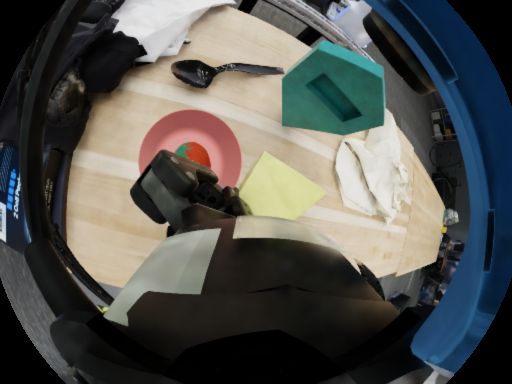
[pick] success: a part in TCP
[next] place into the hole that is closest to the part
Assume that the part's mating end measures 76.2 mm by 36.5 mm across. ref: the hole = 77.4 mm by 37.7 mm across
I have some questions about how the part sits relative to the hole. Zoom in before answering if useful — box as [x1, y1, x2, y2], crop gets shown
[190, 50, 400, 260]
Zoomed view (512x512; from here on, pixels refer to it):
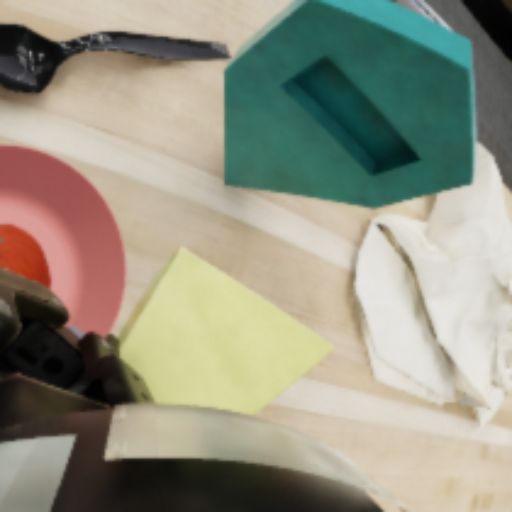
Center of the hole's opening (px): (352, 121)
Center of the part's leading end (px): (244, 307)
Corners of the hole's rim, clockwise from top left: (278, 86), (325, 55), (421, 160), (371, 176)
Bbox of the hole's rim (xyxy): [278, 55, 421, 176]
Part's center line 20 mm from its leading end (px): (225, 348)
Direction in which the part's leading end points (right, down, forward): [0.45, -0.86, 0.22]
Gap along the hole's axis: 0.122 m
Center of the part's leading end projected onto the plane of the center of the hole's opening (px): (328, 116)
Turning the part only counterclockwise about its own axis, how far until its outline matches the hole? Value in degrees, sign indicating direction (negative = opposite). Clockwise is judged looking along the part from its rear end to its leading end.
-11
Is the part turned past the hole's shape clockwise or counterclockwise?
counterclockwise
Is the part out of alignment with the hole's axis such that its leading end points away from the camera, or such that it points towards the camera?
Away
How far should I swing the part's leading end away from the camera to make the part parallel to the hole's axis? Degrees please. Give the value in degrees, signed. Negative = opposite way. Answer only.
-3
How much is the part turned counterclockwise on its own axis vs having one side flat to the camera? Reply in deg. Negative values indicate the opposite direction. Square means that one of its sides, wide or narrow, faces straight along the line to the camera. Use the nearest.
-18
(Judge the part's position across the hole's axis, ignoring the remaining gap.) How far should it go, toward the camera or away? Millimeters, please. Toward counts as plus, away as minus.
+4 mm
